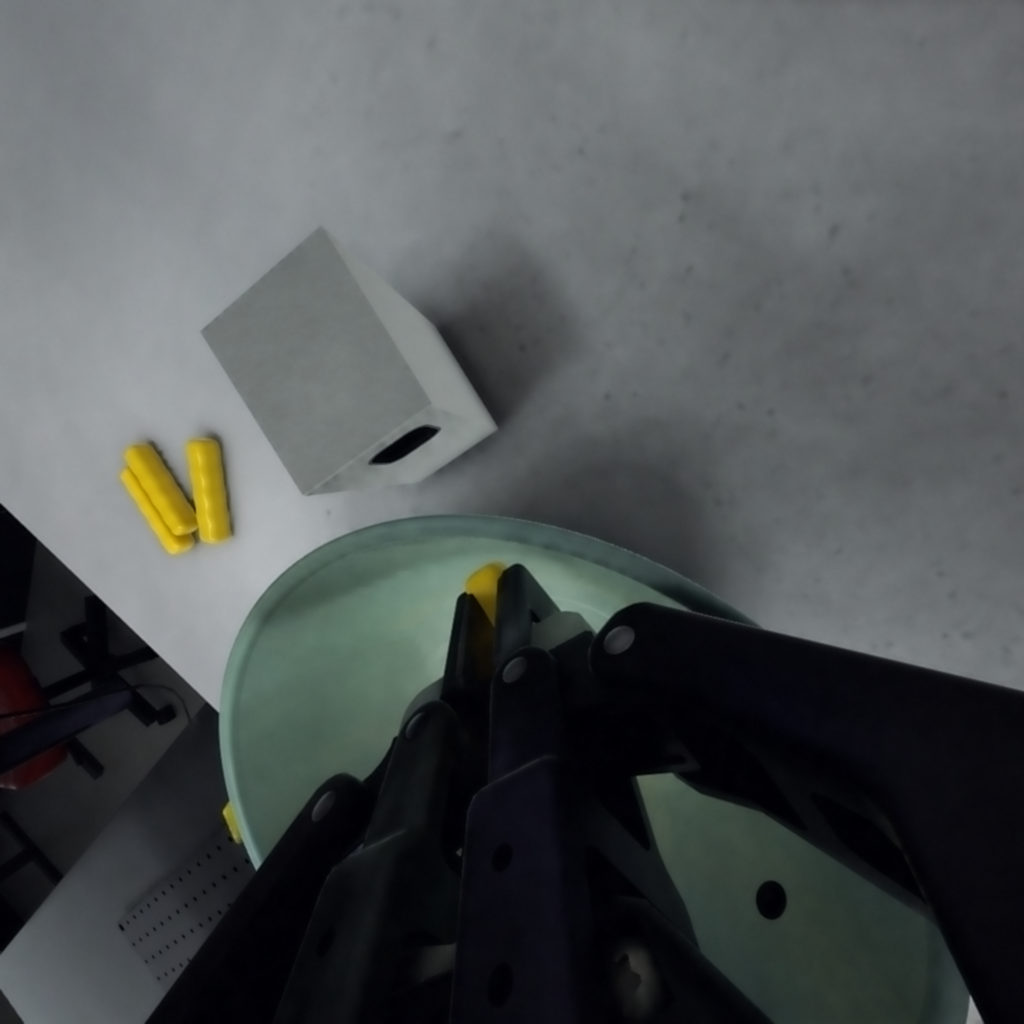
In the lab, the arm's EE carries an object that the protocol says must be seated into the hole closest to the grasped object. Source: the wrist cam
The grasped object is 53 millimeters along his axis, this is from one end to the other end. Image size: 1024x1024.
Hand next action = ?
Tilt the object's rear end 7 degrees away from the viewer, pivoting on its leading end. Move the object 2.3 mm toward the viewer. Then push it straight in.
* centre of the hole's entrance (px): [406, 445]
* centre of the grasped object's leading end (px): [480, 568]
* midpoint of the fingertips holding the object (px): [512, 606]
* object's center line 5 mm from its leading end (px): [490, 584]
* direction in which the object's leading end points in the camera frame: [-0.56, -0.82, 0.11]
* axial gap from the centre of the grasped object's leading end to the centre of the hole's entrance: 37.9 mm
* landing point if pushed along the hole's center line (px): [405, 448]
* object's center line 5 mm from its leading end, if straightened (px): [490, 584]
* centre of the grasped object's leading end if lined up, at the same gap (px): [482, 568]
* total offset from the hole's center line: 2.3 mm
